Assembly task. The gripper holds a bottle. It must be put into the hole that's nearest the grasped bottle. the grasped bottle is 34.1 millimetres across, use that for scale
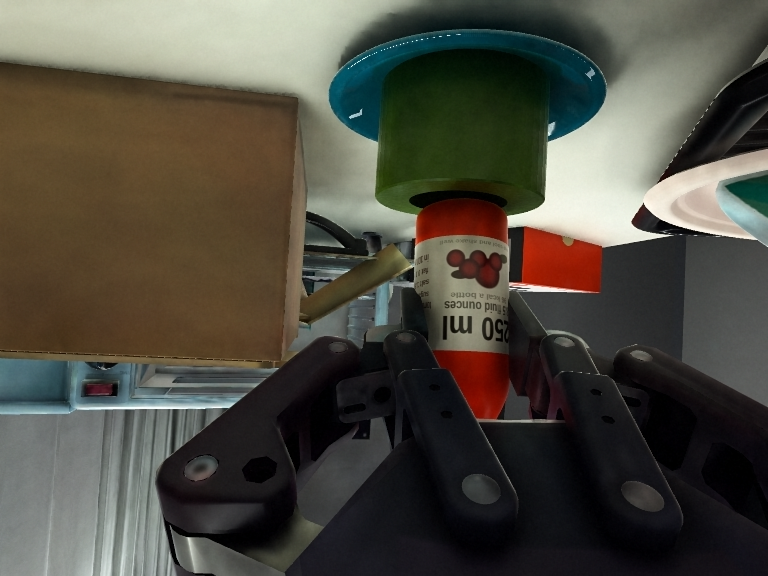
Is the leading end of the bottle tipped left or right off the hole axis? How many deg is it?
Left, 2°
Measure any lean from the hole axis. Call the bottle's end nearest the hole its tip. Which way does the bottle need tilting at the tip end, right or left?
Right
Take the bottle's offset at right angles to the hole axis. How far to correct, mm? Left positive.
1.6 mm
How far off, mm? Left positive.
-1.6 mm
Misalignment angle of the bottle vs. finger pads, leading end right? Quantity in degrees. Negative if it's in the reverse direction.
1
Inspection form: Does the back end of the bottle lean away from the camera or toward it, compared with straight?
The back end leans 10° toward the camera.
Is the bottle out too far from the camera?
Yes
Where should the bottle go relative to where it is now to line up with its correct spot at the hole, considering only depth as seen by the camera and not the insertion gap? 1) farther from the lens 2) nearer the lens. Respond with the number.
2
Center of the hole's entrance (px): (457, 202)
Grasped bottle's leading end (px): (461, 212)
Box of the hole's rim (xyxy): [408, 190, 507, 212]
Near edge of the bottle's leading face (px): (462, 195)
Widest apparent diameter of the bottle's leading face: 86 px
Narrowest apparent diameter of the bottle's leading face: 31 px
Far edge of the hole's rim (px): (457, 212)
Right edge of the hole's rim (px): (507, 203)
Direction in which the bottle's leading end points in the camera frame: [0.04, -0.98, 0.20]
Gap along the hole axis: 2.9 mm
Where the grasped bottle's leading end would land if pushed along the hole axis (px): (461, 204)
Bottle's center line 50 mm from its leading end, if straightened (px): (454, 345)
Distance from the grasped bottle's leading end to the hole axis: 3.8 mm
